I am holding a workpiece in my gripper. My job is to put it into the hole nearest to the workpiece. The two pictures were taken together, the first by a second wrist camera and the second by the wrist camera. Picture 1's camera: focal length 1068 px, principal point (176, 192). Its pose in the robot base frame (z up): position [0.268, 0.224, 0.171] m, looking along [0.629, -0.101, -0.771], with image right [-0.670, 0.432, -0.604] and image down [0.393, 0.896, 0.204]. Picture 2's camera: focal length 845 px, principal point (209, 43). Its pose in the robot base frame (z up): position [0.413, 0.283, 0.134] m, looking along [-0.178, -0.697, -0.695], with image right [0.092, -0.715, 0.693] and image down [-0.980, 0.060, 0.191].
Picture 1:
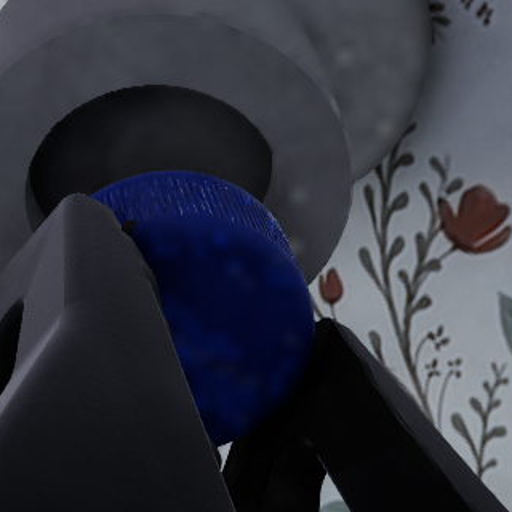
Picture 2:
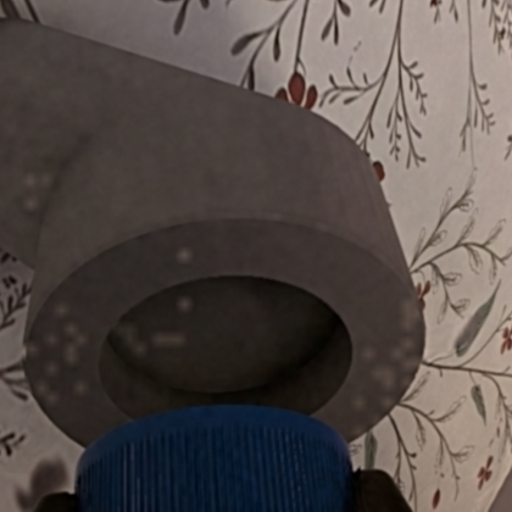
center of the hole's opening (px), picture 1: (153, 200)
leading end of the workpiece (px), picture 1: (165, 290)
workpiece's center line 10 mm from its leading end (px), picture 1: (178, 335)
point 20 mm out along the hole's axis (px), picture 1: (160, 297)
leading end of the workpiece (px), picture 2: (213, 468)
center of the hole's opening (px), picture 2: (226, 364)
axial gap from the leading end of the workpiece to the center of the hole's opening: 14.8 mm
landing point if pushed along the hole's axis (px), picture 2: (206, 355)
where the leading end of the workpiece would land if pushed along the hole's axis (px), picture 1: (159, 219)

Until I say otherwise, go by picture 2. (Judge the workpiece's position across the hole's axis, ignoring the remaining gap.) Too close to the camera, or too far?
Too close.

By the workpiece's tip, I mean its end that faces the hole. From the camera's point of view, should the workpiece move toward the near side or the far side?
Toward the far side.

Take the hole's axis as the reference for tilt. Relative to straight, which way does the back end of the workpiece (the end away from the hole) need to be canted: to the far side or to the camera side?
Camera side

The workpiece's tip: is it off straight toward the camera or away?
Toward, by 9.8°.

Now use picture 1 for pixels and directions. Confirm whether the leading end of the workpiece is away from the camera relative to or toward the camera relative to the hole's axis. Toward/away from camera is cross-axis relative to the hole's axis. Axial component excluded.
away

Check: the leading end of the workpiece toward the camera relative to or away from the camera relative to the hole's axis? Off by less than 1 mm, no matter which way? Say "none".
away
